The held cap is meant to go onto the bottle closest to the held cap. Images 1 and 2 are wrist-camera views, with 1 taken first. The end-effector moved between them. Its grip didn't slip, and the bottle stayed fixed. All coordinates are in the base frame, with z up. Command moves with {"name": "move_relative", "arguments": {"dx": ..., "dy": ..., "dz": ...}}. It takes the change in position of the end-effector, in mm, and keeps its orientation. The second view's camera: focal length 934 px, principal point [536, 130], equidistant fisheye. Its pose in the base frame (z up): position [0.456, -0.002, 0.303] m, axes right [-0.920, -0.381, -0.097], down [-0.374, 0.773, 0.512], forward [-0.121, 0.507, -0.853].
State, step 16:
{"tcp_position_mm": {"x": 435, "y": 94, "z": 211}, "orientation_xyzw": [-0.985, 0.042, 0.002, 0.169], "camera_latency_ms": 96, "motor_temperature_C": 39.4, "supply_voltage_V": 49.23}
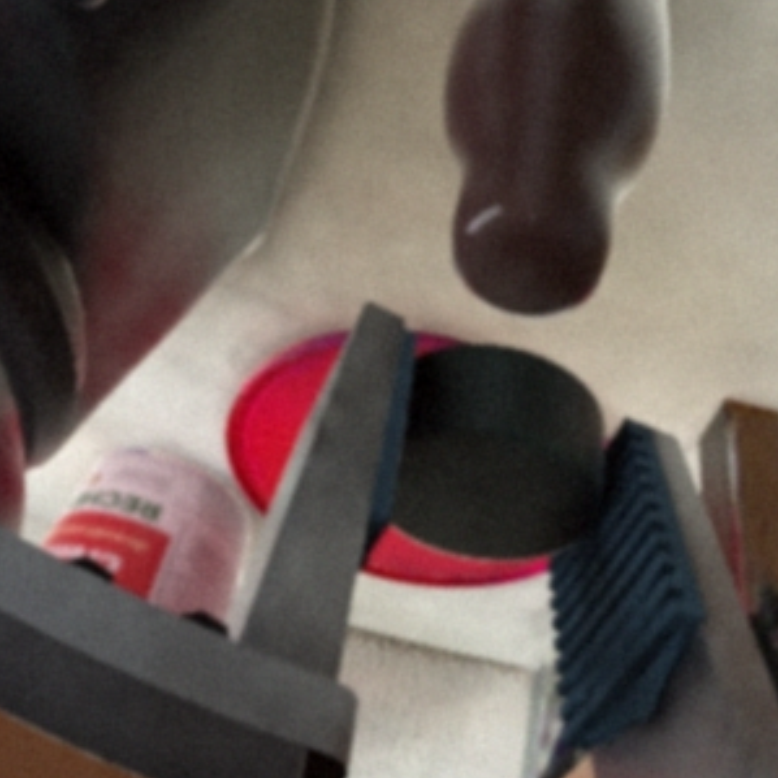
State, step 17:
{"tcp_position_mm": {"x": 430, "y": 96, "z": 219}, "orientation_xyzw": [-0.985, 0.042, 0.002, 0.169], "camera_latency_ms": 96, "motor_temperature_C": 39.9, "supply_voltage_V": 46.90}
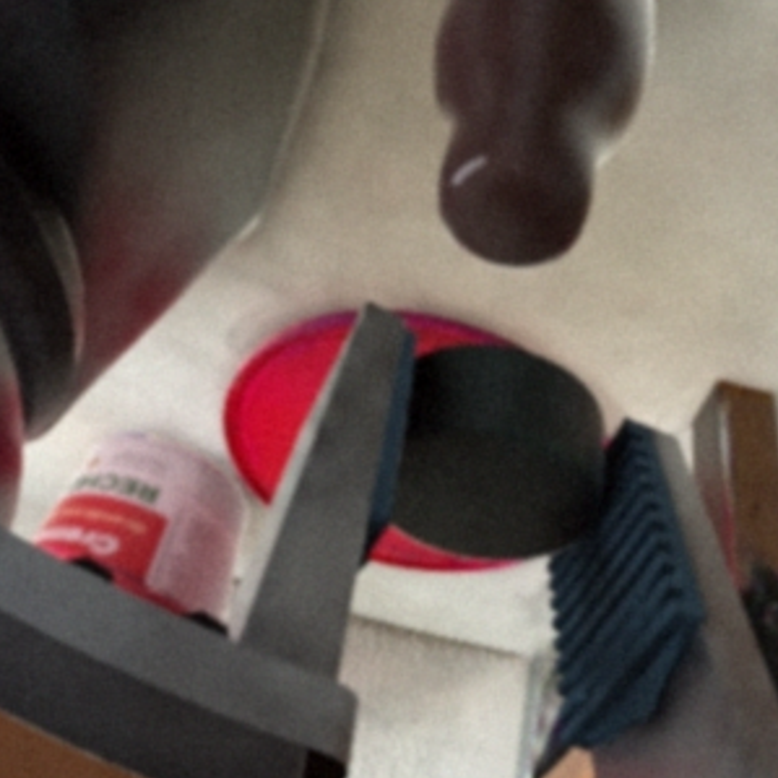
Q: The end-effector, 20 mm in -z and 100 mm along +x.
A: {"name": "move_relative", "arguments": {"dx": 100, "dy": 0, "dz": -20}}
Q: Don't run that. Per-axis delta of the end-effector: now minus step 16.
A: {"x": -5, "y": 2, "z": 8}
